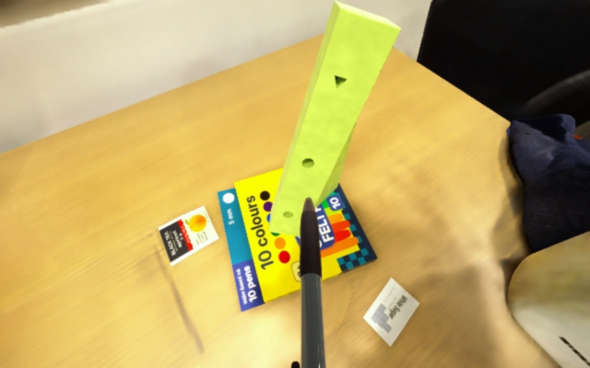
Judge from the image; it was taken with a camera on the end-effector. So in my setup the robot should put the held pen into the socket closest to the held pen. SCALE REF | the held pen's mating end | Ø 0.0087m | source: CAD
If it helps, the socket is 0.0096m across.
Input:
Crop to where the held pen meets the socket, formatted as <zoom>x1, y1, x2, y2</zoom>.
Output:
<zoom>230, 140, 360, 270</zoom>
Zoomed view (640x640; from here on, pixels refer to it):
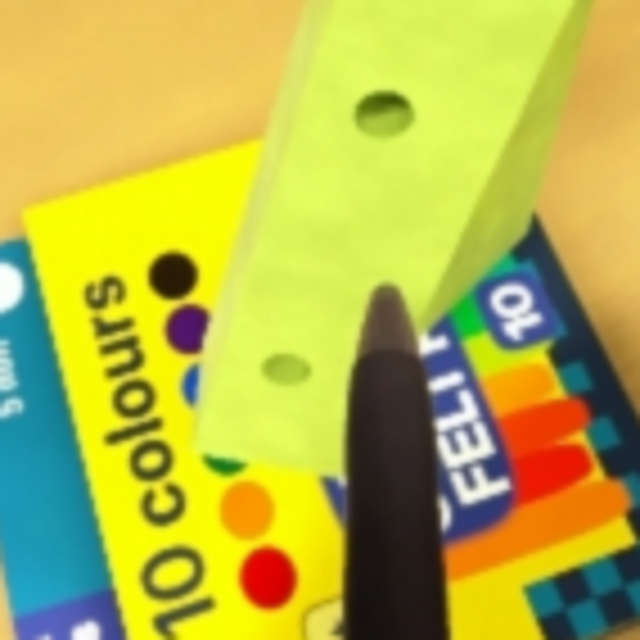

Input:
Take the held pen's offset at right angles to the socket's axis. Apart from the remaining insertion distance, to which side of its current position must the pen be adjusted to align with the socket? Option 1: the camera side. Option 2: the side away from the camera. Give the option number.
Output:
2

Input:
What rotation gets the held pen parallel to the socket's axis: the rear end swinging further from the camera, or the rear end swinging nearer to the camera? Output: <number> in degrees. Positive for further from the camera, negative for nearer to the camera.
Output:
0
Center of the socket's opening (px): (383, 115)
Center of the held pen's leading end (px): (386, 292)
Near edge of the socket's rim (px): (382, 90)
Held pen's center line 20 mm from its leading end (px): (389, 413)
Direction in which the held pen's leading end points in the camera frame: [0.02, -0.68, 0.74]
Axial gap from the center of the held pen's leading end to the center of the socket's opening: 41.7 mm
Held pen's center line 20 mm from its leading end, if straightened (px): (390, 413)
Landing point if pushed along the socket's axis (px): (381, 100)
